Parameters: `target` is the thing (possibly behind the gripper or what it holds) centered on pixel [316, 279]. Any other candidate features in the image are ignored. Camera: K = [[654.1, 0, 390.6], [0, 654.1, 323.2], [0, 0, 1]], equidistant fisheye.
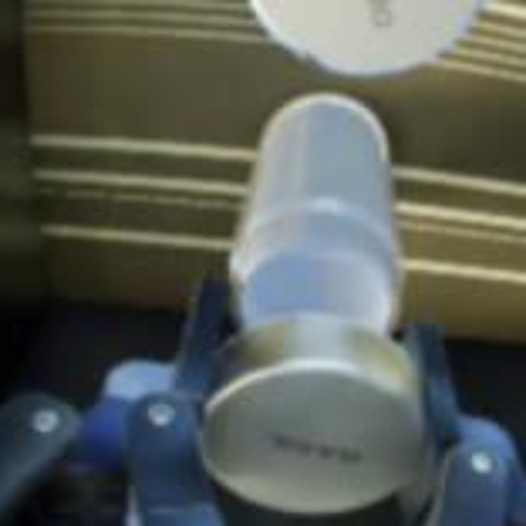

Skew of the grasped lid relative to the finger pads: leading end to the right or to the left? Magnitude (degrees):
1° right
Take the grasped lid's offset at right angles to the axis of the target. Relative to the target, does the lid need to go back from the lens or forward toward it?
Forward toward the lens, 3.1 mm.
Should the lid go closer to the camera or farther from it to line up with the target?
Closer
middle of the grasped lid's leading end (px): x=312, y=398
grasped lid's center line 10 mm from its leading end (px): x=312, y=435
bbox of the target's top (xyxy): [230, 203, 402, 343]
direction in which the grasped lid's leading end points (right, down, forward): [-0.07, -0.63, 0.77]
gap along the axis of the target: 37.1 mm
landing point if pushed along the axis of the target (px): x=317, y=289
